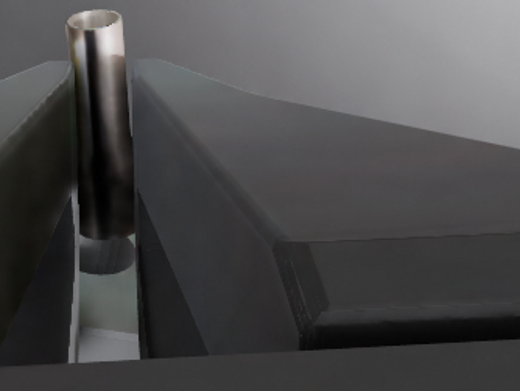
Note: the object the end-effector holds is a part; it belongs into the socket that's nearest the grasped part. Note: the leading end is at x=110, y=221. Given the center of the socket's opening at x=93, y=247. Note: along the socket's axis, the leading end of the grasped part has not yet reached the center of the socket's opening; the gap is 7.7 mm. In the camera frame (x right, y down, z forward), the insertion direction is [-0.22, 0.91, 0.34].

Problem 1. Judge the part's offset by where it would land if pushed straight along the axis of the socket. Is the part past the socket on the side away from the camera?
No

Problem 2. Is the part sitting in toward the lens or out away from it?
in

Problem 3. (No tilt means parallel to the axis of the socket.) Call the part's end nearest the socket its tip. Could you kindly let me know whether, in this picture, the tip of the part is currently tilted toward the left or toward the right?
The tip is tilted toward the right.

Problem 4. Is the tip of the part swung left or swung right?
It's swung right.

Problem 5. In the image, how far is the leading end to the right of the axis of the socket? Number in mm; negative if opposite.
1.1

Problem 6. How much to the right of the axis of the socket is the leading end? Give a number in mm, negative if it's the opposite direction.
1.1

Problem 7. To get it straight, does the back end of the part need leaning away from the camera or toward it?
Toward the camera
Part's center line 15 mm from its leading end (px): x=98, y=77
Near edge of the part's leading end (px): x=105, y=240
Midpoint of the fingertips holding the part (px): x=104, y=126
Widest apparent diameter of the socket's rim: 87 px
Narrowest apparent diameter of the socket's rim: 51 px
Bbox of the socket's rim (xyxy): [50, 222, 135, 274]
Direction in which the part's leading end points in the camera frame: [0.04, 0.95, 0.32]
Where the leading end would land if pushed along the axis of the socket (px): x=95, y=286
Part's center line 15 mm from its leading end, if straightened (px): x=141, y=83
